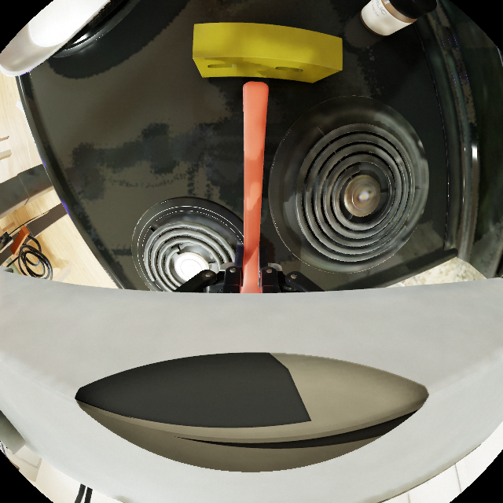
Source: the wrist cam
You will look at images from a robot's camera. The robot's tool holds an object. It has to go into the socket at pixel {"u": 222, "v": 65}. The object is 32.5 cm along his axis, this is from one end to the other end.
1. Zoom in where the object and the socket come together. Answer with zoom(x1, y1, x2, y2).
zoom(190, 10, 340, 160)
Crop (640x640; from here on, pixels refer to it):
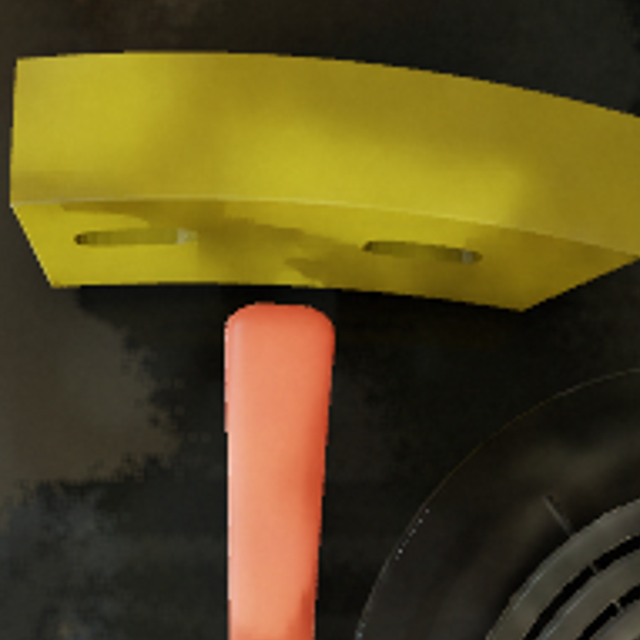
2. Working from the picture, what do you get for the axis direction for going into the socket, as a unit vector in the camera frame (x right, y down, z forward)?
[0.02, -0.85, -0.52]
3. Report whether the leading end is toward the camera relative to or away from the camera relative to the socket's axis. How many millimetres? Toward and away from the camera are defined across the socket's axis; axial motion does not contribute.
Hard to tell from this view: somewhere between 13.0 mm toward and 3.0 mm toward. A closer look or another angle would help.
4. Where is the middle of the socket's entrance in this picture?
[135, 237]
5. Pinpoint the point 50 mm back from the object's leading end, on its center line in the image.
[273, 557]
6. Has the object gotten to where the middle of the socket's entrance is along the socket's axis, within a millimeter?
no
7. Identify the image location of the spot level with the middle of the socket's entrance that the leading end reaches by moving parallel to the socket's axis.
[282, 231]
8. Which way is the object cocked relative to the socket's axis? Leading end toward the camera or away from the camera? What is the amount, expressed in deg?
away, 3°
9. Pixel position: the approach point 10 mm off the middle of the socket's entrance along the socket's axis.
[134, 283]
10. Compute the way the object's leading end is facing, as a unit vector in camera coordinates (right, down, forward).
[0.03, -0.88, -0.47]
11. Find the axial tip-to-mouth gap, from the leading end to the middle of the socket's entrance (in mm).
16.1 mm
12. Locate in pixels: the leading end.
[280, 307]
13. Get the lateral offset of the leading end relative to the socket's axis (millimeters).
27.4 mm
